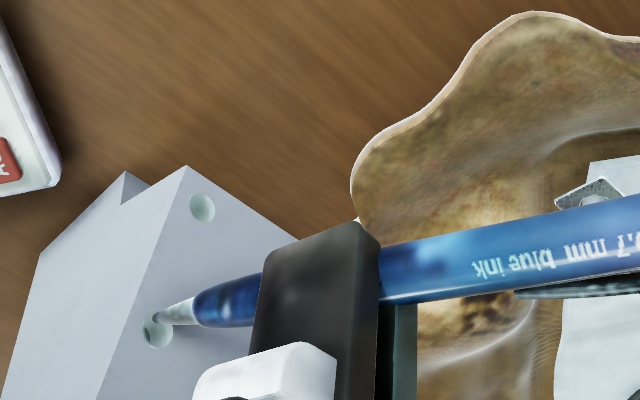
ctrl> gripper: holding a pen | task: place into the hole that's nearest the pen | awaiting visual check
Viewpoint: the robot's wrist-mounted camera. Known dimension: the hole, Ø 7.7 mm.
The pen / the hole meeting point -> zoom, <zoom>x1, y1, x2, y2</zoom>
<zoom>110, 240, 250, 380</zoom>
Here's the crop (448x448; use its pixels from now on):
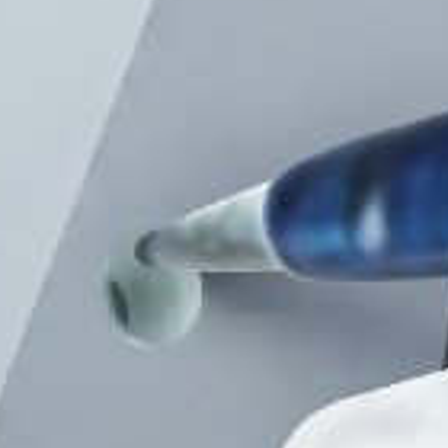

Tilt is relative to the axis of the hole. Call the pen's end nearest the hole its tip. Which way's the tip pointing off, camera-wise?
Toward the camera.

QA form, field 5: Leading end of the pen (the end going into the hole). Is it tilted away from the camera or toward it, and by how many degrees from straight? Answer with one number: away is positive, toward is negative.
-6°

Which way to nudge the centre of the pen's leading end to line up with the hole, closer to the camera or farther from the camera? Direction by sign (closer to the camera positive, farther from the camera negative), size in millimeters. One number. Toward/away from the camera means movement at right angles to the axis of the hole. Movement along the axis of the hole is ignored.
-0.4

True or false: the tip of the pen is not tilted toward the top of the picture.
False

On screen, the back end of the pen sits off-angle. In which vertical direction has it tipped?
Down
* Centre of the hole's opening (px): (154, 289)
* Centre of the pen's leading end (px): (139, 252)
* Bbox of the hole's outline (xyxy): [105, 236, 201, 344]
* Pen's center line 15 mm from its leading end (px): (283, 227)
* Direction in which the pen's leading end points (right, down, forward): [-0.78, 0.21, 0.60]
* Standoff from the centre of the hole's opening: 0.4 mm
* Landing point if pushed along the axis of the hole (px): (136, 253)
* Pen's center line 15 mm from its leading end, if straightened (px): (256, 207)
